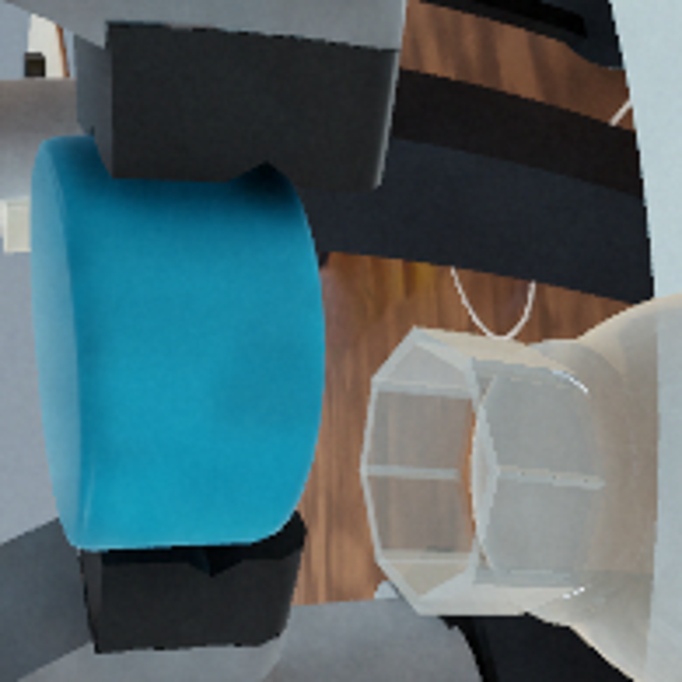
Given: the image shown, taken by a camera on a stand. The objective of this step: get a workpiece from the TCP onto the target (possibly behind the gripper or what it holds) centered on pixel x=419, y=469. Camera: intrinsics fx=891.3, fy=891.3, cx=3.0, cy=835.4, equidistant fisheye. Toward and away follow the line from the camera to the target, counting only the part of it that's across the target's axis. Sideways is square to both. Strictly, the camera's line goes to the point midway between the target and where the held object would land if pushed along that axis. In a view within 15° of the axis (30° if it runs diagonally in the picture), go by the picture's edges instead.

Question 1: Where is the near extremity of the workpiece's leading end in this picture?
(332, 325)
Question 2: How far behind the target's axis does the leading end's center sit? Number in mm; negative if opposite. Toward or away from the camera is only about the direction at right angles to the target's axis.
-6.0
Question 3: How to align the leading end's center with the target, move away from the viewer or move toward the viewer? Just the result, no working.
away
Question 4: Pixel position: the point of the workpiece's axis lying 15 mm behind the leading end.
(50, 344)
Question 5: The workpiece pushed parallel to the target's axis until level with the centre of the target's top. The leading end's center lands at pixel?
(455, 356)
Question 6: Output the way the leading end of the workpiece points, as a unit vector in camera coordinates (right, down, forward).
[1.00, -0.09, 0.00]
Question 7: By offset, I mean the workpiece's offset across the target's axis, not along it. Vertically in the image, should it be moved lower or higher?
Lower
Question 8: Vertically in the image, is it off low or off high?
High
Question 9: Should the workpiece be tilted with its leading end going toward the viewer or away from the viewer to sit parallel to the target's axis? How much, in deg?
0°
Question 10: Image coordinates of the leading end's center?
(252, 339)
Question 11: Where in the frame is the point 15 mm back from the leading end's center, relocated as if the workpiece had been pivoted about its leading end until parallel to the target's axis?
(50, 340)
